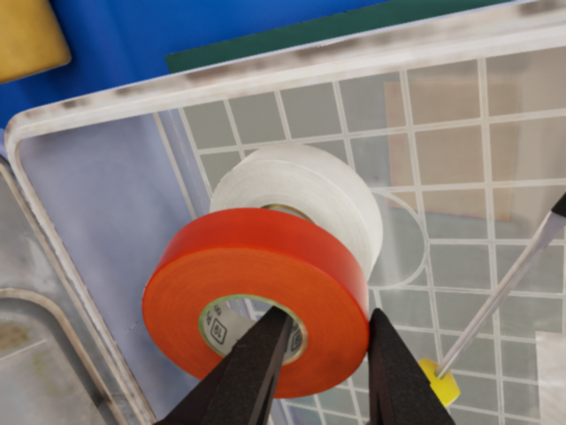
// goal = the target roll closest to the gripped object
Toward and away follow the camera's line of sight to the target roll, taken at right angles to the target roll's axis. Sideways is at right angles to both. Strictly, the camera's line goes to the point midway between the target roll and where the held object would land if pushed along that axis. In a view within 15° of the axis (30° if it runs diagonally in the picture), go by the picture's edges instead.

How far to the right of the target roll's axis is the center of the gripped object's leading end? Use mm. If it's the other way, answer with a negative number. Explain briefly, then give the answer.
Leading end at [262, 291], target roll at [285, 242]
Gap along the axis ≈ 30.3 mm
Pushed straight on, it lands at [294, 245]
Its miss has a component of 10.2 px to the right
Scale that way ≈ 2.43 px/mm
Offset = 10.2 / 2.43 = 4.2 mm
Final answer: 4.2
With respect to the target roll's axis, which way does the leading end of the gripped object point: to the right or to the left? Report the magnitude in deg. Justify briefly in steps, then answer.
Leading end at [262, 291]
10 mm back along its center line: [257, 313]
If it were straight, that would be at [249, 310]
The difference has a component of 8.1 px to the right
At about 2.95 px/mm, that's 8.1 / 2.95 = 2.7 mm
Its rear end leans asin(2.7 / 10) = 16° that way, so its leading end points to the left
Final answer: Left, 16°
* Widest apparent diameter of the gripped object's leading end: 210 px
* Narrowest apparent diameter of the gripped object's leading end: 146 px
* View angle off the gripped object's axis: 47°
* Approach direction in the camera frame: [0.40, -0.48, 0.78]
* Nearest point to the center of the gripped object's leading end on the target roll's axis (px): [251, 286]
